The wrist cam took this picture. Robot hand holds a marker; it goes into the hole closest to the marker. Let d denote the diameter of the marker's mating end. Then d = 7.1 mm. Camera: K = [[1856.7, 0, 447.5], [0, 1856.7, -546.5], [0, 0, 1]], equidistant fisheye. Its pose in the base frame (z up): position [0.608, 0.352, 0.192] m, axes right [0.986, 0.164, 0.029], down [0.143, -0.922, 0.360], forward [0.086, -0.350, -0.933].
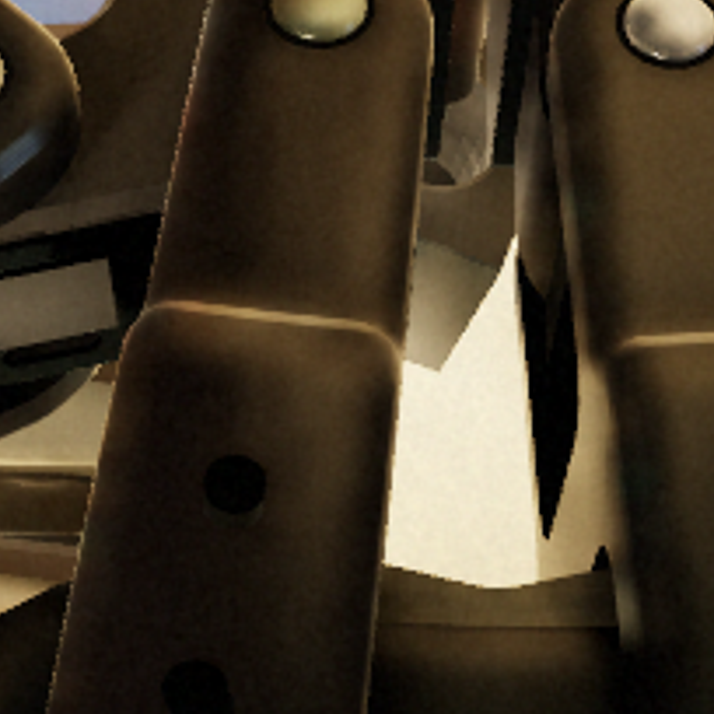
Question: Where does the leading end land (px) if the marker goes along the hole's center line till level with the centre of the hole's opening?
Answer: [433, 127]

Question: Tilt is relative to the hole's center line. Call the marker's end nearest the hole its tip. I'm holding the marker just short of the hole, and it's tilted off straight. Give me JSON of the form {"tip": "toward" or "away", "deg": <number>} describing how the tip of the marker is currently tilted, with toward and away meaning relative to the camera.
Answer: {"tip": "toward", "deg": 11}

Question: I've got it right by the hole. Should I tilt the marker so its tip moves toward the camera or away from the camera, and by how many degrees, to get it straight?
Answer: Tip away from the camera, 11°

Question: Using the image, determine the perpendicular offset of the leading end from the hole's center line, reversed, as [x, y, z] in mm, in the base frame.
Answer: [0.3, 0.1, -0.2]

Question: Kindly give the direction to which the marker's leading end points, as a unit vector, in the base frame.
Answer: [0.11, -0.98, -0.19]

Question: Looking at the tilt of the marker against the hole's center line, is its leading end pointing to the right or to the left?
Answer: Right

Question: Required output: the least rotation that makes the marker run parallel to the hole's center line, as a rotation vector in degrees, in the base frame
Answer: [14, 3, -6]

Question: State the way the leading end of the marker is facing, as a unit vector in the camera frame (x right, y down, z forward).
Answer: [-0.06, 0.85, 0.53]

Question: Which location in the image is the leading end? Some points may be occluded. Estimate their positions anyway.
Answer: [436, 119]

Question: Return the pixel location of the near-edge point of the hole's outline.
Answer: [414, 181]

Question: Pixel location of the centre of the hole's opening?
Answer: [437, 124]

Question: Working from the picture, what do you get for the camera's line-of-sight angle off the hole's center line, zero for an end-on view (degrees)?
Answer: 25
